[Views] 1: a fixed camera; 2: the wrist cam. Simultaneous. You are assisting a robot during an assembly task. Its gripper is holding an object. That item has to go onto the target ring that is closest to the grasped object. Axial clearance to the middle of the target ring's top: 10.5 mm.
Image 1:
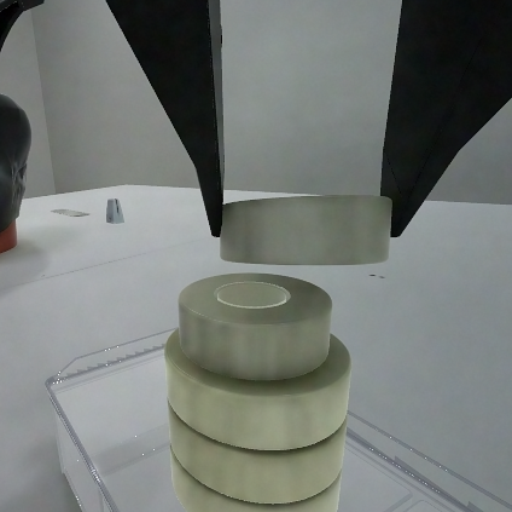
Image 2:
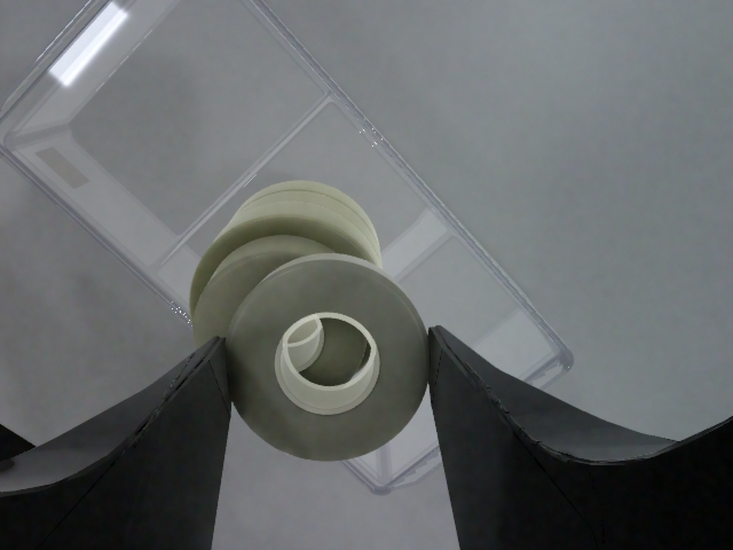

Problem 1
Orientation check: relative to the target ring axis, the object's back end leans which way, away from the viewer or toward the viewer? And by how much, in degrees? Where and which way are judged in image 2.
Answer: 12 deg toward
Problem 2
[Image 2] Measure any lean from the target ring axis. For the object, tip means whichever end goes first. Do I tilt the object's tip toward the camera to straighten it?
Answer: Yes.
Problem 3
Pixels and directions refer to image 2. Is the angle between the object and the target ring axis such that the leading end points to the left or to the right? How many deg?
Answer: 2 deg right
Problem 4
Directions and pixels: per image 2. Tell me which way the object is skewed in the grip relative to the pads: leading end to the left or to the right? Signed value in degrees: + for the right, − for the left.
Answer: 0
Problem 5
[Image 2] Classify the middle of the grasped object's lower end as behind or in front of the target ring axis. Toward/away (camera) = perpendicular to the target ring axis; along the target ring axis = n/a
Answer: In front
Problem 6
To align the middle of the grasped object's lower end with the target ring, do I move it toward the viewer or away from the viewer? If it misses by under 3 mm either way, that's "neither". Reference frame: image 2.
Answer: Away
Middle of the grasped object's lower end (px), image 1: [297, 260]
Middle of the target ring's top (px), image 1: [250, 293]
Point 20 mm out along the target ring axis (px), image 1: [251, 232]
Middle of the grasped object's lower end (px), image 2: [329, 345]
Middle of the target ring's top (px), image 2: [279, 336]
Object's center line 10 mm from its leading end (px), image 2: [328, 355]
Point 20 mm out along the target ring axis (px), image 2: [271, 372]
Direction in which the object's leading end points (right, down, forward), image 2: [-0.03, -0.13, 0.99]
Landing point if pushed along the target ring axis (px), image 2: [330, 328]
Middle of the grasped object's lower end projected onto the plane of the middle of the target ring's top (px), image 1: [296, 292]
